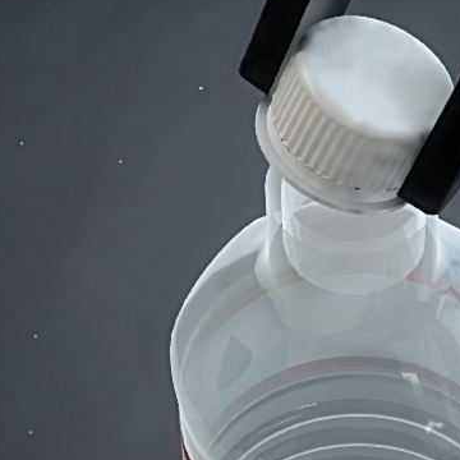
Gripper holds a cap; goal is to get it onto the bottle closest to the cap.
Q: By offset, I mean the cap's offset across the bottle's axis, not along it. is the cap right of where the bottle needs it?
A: no

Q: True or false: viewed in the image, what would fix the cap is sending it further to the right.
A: True

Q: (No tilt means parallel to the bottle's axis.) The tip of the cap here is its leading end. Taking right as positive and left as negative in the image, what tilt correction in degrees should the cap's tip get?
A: 21°

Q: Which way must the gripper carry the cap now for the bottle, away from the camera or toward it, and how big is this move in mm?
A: Toward the camera, 1.7 mm.

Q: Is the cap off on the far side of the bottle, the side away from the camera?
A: Yes

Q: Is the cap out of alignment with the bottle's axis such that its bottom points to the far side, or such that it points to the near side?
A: near side

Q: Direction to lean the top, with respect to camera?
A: Toward the camera.
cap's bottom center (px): (339, 148)
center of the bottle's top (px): (354, 183)
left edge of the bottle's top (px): (280, 183)
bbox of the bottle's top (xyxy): [282, 128, 426, 241]
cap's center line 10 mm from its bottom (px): (363, 103)
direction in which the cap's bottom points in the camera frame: [-0.38, 0.66, 0.65]
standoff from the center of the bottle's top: 6.5 mm
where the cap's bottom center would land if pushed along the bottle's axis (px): (339, 175)
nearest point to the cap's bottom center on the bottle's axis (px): (354, 156)
